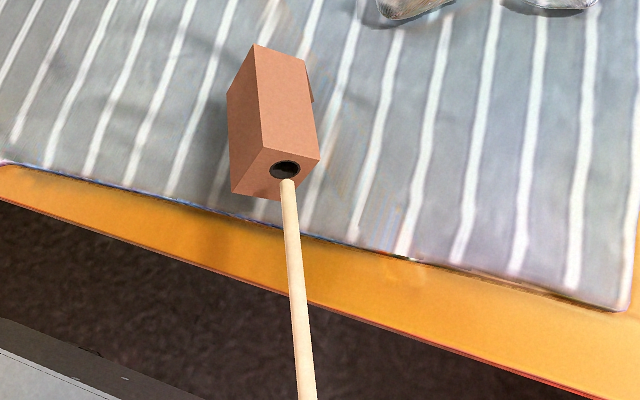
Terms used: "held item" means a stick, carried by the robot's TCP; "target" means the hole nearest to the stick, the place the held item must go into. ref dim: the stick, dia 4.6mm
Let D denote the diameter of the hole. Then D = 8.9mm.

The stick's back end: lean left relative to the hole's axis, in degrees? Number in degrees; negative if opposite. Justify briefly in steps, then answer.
Leading end at (286, 181)
50 mm back along its center line: (301, 334)
If it were straight, that would be at (305, 334)
The difference has a component of 3.6 px left
At about 3.79 px/mm, that's 3.6 / 3.79 = 0.9 mm
Its back end leans asin(0.9 / 50) = 1° that way, so its leading end points right
Answer: 1
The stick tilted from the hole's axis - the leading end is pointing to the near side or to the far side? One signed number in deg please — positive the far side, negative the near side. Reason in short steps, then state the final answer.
Leading end at (286, 181)
50 mm back along its center line: (301, 334)
If it were straight, that would be at (305, 334)
The difference has a component of 0.7 px to the near side
At about 1.22 px/mm, that's 0.7 / 1.22 = 0.6 mm
Its back end leans asin(0.6 / 50) = 1° that way, so its leading end points to the far side
Answer: 1
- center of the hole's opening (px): (284, 169)
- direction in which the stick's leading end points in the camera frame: [-0.11, -0.83, 0.55]
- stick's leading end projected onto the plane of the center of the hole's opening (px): (284, 166)
